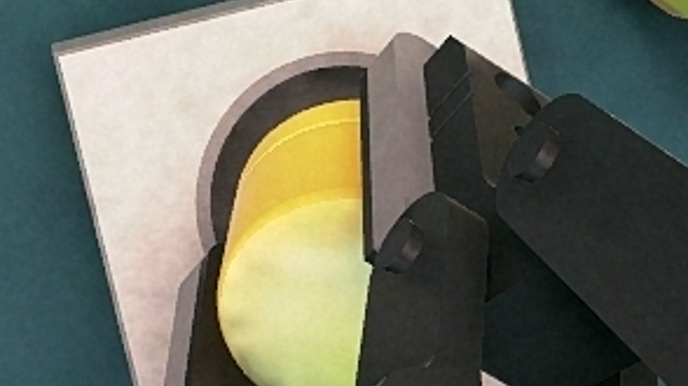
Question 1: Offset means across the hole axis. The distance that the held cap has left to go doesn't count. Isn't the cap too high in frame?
Yes

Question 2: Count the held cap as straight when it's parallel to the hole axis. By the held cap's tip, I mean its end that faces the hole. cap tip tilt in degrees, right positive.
15

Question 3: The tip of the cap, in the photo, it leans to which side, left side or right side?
right

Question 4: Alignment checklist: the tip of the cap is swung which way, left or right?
right

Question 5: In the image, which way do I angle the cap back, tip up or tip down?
Tip down

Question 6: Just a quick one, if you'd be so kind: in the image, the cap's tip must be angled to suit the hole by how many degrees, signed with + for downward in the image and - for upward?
+24°
